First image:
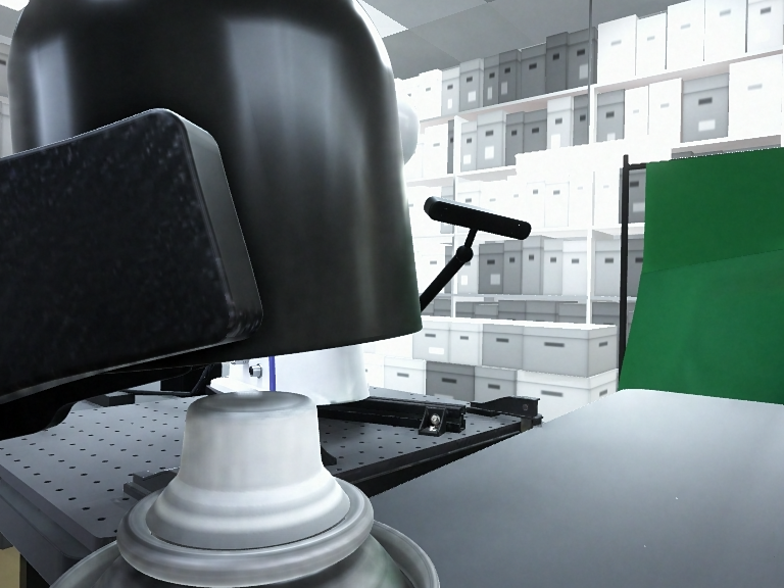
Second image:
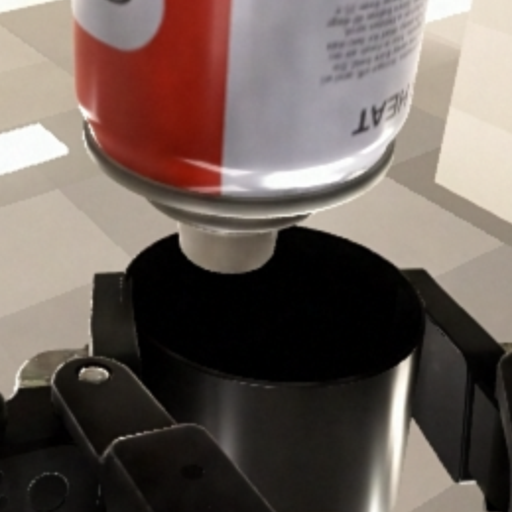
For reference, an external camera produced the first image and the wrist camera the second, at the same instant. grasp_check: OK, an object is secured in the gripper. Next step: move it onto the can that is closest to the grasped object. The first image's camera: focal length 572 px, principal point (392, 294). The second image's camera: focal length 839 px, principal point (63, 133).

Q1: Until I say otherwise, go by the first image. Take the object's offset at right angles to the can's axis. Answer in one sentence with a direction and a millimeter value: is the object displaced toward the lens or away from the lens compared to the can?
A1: It is displaced 8.1 mm away from the lens.
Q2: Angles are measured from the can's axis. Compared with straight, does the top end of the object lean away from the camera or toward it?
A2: away
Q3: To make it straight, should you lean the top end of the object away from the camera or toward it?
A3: toward
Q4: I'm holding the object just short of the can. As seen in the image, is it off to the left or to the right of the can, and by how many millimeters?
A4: To the left, 1.6 mm
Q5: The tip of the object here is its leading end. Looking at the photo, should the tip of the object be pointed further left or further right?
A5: It should be pointed further left.
